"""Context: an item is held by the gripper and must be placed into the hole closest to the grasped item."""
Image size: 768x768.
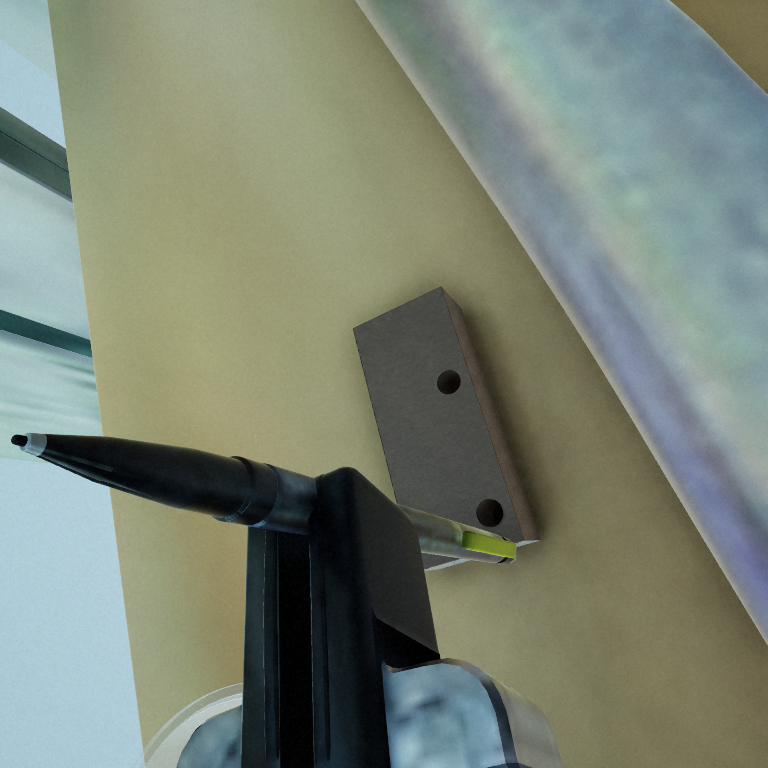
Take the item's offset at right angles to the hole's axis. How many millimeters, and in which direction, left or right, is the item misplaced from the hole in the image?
7.6 mm, right
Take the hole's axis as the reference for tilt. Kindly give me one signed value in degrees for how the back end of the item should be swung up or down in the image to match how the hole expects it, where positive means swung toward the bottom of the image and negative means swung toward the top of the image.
+4.6°
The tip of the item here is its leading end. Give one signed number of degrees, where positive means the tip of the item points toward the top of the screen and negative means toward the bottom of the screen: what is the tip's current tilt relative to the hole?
-4.6
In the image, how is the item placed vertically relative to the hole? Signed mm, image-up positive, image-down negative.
-11.9 mm
